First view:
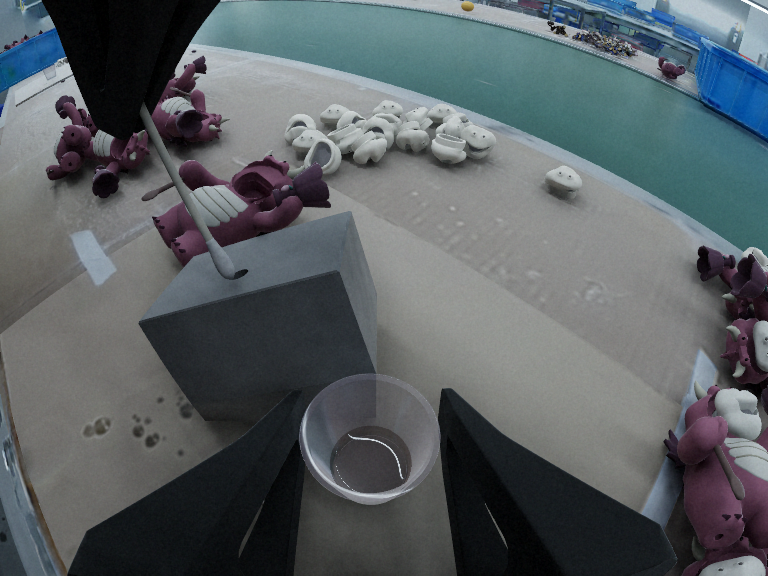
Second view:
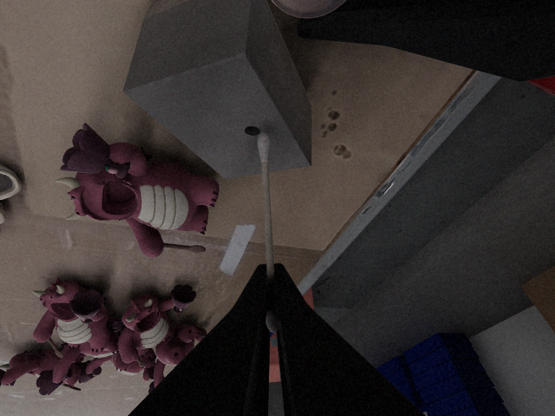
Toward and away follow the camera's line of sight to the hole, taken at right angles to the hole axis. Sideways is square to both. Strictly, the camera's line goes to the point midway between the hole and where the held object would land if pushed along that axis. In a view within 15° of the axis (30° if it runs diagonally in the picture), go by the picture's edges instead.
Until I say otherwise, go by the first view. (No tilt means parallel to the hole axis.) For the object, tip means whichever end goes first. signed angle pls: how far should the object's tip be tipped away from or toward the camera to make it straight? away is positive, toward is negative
-3°
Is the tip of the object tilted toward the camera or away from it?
away
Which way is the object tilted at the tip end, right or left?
Right
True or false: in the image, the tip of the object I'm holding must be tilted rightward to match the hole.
False
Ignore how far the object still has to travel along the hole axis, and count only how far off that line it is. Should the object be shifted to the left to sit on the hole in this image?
No
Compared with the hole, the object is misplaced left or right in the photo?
Left
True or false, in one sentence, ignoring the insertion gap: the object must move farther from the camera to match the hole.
True, it must move farther from the camera.
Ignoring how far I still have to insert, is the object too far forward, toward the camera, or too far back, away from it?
It's too far forward.
